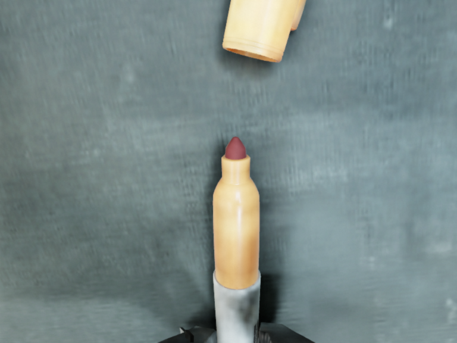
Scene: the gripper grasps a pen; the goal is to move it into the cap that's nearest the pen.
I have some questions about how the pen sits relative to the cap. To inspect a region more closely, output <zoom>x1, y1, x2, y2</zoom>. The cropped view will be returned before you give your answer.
<zoom>90, 0, 340, 250</zoom>
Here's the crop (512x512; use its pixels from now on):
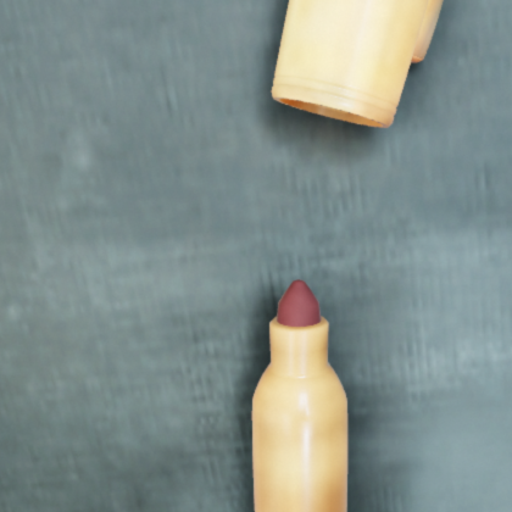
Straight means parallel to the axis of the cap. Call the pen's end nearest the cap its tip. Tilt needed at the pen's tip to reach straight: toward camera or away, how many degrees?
Away, 4°
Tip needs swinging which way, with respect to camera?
Away from the camera.
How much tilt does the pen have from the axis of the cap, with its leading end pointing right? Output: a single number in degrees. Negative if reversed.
-14
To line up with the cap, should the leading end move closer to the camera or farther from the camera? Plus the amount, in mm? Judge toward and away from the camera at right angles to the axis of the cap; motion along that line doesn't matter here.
4.7 mm farther
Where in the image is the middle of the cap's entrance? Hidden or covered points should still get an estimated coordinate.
(330, 112)
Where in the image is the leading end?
(298, 279)
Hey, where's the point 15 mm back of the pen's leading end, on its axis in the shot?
(299, 406)
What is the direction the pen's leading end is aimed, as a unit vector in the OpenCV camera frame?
[-0.02, -0.94, -0.35]
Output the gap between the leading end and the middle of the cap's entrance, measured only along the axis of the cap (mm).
17.1
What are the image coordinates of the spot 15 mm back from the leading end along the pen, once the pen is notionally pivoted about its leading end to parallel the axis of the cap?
(266, 405)
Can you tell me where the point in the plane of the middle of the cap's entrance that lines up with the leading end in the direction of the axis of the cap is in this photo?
(340, 111)
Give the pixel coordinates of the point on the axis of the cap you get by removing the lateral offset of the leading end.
(292, 269)
